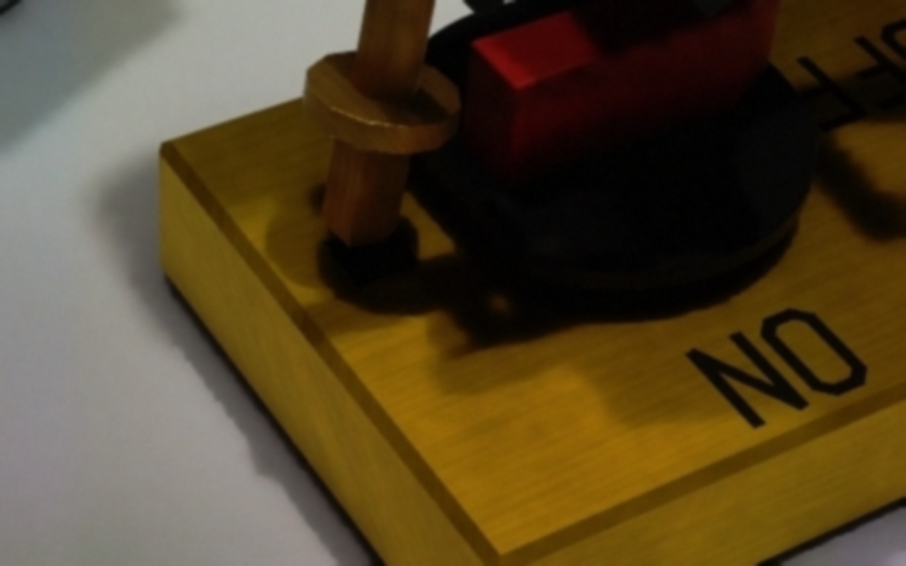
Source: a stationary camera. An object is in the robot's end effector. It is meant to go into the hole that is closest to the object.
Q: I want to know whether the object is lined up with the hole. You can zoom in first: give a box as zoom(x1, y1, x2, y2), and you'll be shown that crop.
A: zoom(190, 60, 480, 350)
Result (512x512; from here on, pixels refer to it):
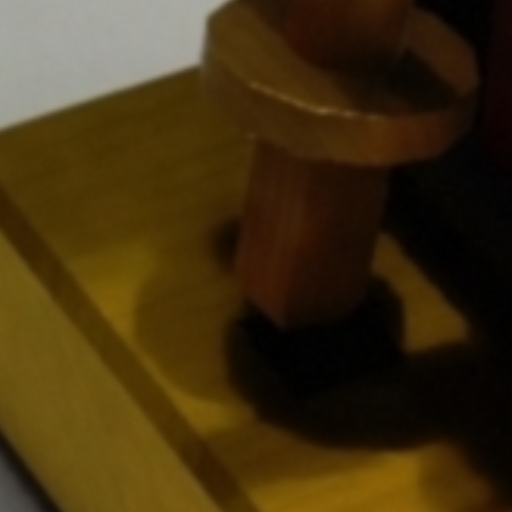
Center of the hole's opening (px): x=321, y=340
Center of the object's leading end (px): x=294, y=306
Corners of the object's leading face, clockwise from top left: x=234, y=291, x=308, y=277, x=354, y=322, x=281, y=336
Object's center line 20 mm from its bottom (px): x=331, y=116
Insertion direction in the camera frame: [-0.07, 0.73, 0.68]
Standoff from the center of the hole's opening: 4 mm
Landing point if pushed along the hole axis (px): x=292, y=341
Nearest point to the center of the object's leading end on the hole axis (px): x=323, y=305

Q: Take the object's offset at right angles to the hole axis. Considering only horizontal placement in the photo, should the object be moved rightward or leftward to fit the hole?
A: It should be moved rightward.

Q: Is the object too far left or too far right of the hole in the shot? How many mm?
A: Left, 3 mm

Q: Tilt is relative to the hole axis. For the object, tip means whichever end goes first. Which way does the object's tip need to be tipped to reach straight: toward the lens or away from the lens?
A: Away from the lens, by 11°.

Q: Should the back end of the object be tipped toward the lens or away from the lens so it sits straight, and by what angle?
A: Toward the lens, 11°

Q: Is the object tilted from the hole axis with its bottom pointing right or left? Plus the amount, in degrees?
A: 6 degrees left
